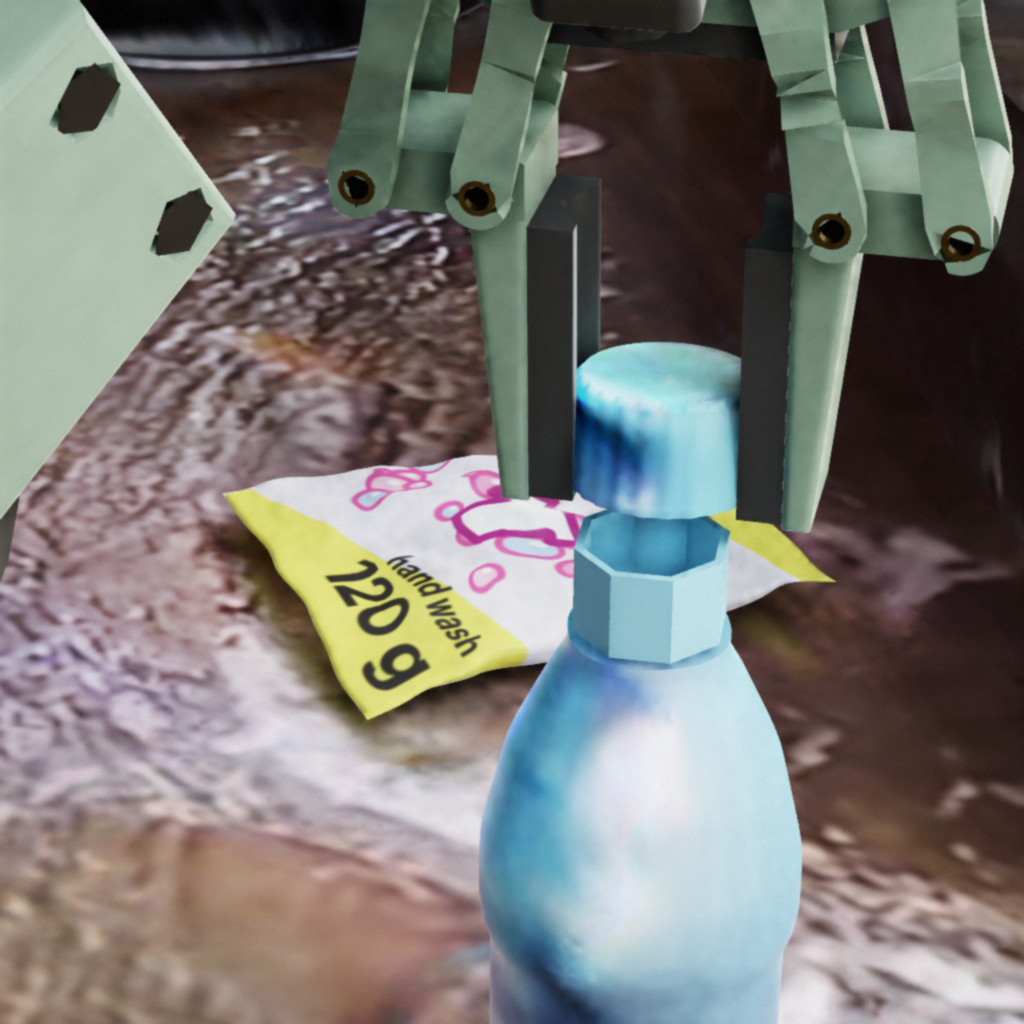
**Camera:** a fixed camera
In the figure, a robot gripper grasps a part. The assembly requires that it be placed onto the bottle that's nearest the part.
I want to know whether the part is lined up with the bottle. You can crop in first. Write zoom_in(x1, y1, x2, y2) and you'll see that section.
zoom_in(500, 280, 850, 630)
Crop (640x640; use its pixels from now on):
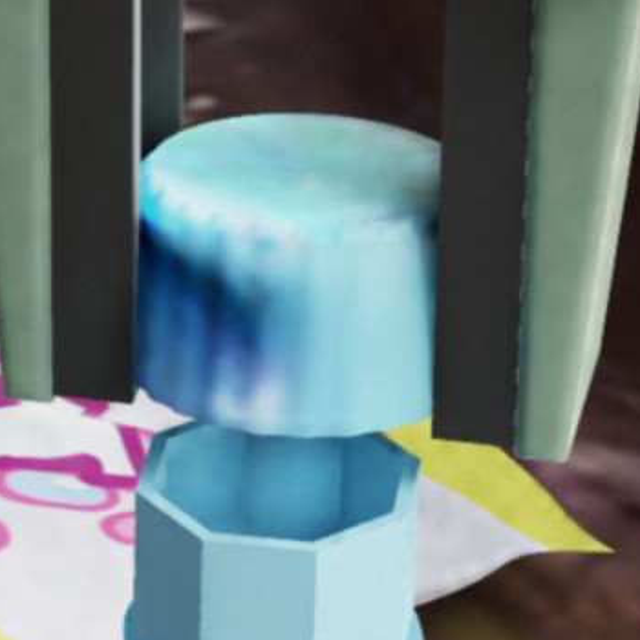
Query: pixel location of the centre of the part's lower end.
[297, 369]
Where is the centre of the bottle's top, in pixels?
[278, 474]
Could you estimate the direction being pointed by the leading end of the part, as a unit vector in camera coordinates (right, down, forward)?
[-0.02, 0.92, 0.40]
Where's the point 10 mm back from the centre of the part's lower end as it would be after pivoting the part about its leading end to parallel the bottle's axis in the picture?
[300, 273]
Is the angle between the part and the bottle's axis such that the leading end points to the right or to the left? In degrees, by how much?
0°
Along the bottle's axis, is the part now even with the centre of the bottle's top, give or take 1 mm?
No
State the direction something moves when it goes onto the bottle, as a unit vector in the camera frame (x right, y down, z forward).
[0.00, 0.86, 0.51]
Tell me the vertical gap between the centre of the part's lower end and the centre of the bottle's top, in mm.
6.4 mm
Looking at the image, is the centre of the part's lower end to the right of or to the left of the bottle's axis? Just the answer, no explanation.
Right
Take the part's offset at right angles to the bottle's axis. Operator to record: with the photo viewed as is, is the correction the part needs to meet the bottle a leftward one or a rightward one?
Leftward
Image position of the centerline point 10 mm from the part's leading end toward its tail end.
[302, 268]
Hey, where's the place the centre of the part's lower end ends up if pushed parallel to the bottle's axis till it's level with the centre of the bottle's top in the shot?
[295, 430]
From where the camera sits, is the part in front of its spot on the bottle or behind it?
behind
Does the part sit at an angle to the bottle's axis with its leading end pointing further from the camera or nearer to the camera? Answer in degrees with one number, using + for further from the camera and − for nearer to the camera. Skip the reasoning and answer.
-7
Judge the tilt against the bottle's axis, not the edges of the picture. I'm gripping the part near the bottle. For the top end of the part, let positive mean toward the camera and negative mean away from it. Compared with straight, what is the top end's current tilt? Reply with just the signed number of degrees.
-7
